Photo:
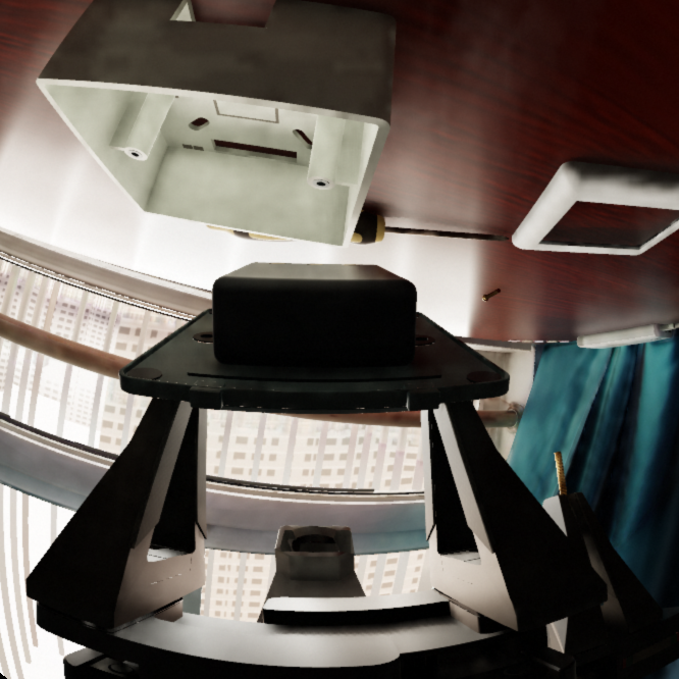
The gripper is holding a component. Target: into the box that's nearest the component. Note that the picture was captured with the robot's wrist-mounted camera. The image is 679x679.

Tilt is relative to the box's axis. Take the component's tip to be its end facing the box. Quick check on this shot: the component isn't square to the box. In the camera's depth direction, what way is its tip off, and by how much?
Toward the camera, 17°

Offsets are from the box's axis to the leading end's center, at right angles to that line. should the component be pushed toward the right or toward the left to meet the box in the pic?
toward the left

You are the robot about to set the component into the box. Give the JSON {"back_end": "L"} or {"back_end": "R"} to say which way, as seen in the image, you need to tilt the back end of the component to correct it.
{"back_end": "L"}

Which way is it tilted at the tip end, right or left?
left
